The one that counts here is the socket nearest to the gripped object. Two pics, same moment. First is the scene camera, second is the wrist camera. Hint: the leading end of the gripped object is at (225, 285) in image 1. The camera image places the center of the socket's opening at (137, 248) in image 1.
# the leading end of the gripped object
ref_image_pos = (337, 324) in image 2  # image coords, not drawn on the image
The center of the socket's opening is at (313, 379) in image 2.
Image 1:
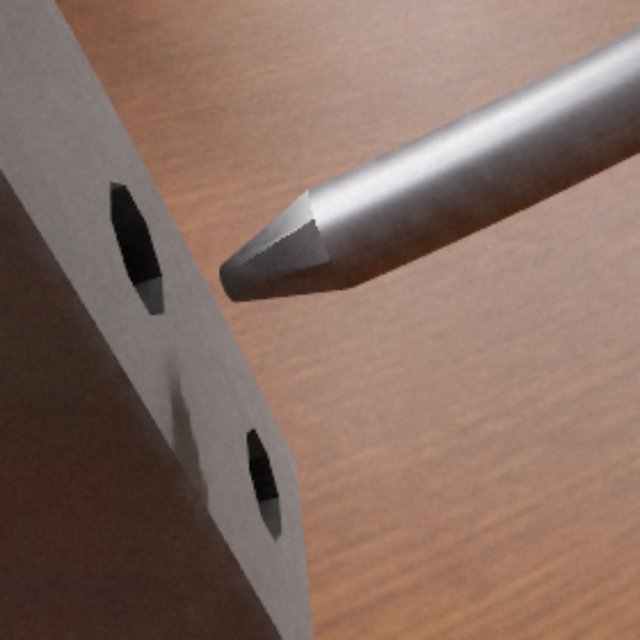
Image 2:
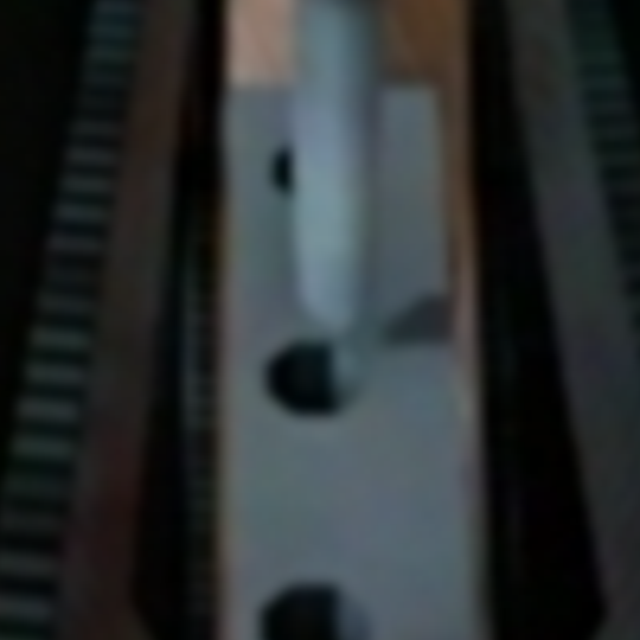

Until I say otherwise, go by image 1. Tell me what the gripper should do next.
Swing the gripped object's rear end 4° down in the image and 4° farther from the camera, pivoting on its leading end. Shift the gripped object 4.1 mm up in the image. Then slide it straight in.
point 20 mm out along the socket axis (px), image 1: (430, 142)
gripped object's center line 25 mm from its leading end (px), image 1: (583, 119)
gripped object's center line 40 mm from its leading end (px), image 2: (337, 75)
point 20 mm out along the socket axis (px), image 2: (310, 257)
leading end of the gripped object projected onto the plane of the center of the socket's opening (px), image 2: (337, 350)
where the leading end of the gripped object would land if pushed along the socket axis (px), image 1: (158, 307)
